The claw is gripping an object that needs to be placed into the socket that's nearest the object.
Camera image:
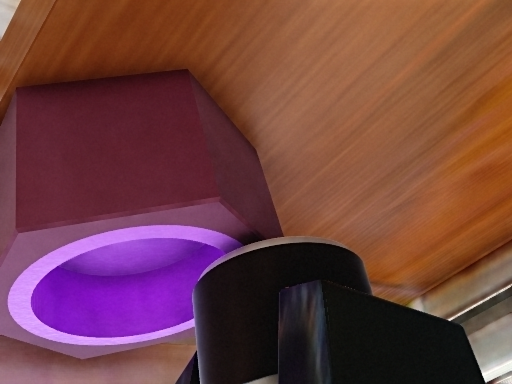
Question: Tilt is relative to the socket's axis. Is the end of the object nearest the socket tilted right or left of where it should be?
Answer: right
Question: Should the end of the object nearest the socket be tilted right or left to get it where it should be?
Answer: left
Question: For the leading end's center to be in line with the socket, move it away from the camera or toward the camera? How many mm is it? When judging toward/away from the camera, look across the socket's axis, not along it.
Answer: Away, 2 mm
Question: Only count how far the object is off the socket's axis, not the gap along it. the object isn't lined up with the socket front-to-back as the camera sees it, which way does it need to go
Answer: back, away from the camera
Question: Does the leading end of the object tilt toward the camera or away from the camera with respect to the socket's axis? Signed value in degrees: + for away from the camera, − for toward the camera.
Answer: -1
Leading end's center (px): (276, 275)
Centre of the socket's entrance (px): (138, 293)
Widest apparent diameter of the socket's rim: 209 px
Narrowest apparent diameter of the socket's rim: 94 px
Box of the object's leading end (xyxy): [195, 232, 357, 309]
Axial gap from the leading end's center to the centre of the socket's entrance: 4 mm
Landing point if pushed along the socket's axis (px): (271, 258)
